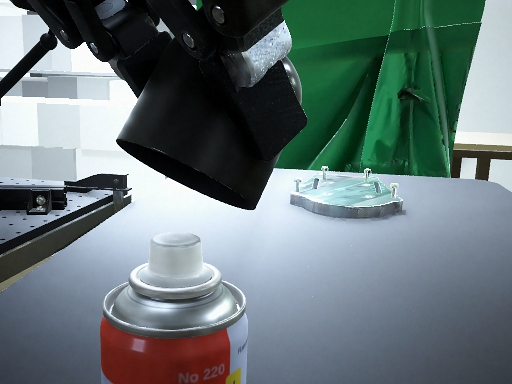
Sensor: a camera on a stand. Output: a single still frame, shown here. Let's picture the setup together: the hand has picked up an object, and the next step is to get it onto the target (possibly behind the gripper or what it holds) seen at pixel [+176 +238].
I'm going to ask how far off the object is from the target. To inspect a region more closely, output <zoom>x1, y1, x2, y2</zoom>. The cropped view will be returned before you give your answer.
<zoom>70, 50, 300, 280</zoom>
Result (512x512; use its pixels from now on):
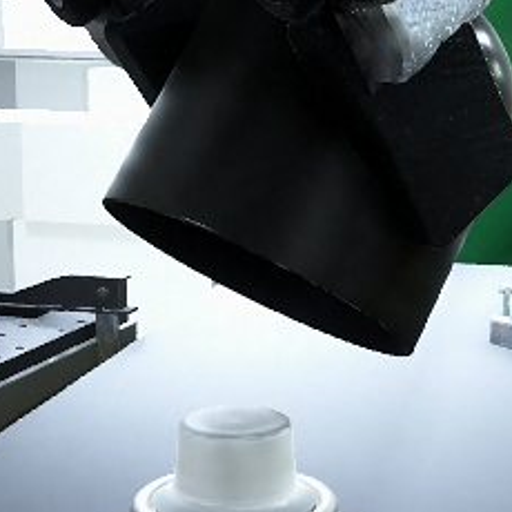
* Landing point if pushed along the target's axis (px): (256, 418)
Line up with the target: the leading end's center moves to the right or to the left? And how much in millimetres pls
3.2 mm left
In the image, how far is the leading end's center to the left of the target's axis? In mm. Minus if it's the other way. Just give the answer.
-3.2
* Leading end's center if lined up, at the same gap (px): (236, 282)
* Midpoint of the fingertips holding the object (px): (364, 204)
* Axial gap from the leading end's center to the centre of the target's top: 21.7 mm
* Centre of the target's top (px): (236, 419)
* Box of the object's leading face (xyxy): [101, 198, 412, 357]
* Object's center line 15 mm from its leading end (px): (301, 195)
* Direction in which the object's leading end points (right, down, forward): [-0.42, 0.89, -0.16]
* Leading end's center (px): (257, 282)
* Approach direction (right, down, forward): [-0.03, 0.98, 0.21]
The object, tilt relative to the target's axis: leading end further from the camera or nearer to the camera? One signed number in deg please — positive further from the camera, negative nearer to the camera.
-19
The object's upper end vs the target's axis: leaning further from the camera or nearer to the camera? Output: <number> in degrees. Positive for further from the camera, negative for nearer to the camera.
+19
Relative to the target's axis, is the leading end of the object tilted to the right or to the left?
Left
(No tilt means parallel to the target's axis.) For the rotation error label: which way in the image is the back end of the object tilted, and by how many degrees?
Right, 26°
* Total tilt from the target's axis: 32°
